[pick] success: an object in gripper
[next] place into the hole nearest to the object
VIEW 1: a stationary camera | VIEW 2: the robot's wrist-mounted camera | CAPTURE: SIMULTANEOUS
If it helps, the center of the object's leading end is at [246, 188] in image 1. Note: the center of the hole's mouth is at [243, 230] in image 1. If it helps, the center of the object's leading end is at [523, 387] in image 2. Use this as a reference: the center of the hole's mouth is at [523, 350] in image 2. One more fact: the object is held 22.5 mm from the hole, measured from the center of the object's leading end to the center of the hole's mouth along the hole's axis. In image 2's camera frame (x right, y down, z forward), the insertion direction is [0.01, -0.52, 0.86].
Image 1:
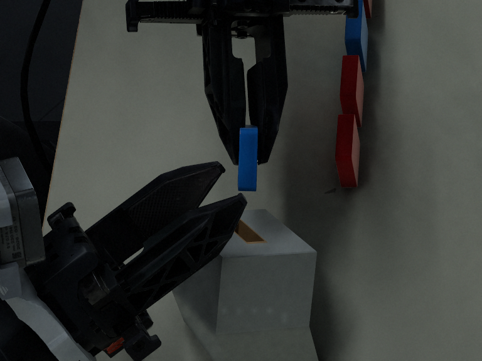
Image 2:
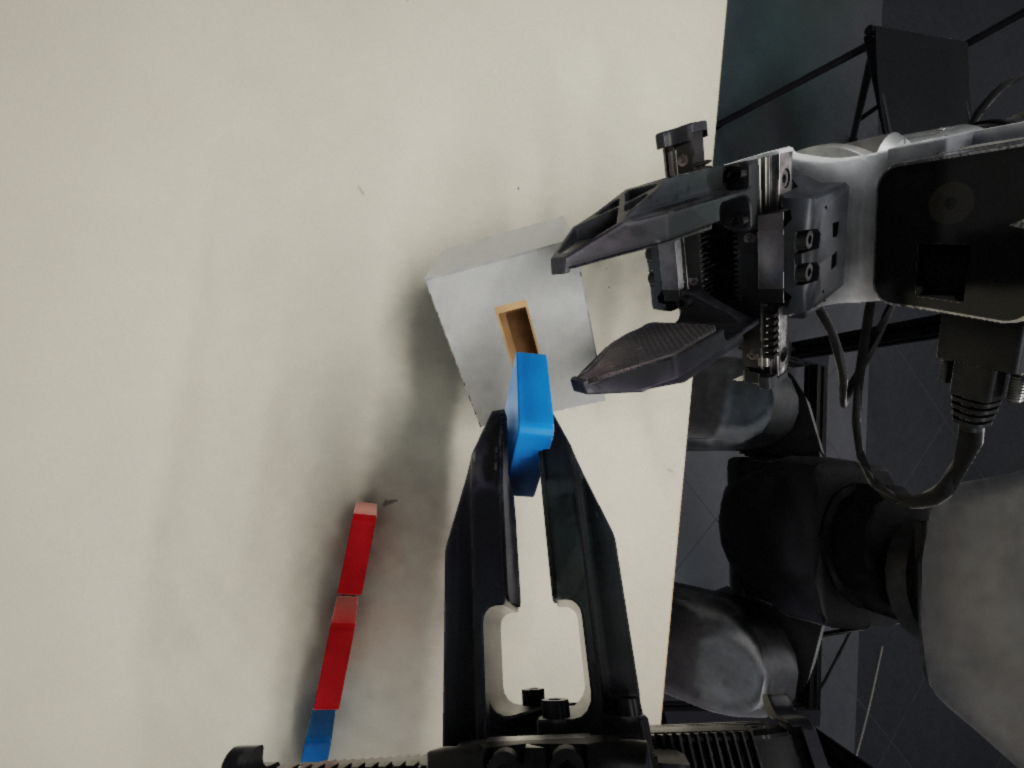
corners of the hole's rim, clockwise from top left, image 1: [222, 220], [239, 219], [264, 241], [246, 242]
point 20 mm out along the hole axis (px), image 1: [246, 194]
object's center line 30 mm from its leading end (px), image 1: [248, 130]
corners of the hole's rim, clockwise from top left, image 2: [498, 313], [525, 306], [546, 384], [521, 389]
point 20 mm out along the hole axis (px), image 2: [523, 377]
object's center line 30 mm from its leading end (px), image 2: [526, 461]
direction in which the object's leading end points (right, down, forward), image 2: [-0.01, -0.69, 0.73]
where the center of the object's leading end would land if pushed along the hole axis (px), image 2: [522, 356]
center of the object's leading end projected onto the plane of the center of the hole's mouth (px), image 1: [243, 229]
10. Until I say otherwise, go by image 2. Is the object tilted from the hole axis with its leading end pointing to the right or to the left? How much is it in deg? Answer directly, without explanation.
left, 1 degree
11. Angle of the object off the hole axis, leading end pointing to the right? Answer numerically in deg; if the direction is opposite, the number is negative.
-1
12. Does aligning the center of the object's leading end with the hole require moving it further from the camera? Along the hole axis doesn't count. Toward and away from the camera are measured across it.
no
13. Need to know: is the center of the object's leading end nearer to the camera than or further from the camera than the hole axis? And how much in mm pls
further, 2.2 mm
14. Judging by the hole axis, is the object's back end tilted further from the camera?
yes
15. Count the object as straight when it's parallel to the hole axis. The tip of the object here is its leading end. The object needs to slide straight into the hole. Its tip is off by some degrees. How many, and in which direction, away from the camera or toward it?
12 degrees, toward the camera.
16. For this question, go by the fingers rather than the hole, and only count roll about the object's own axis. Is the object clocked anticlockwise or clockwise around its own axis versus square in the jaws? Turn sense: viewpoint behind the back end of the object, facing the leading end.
clockwise
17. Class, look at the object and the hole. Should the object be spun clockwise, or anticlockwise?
anticlockwise
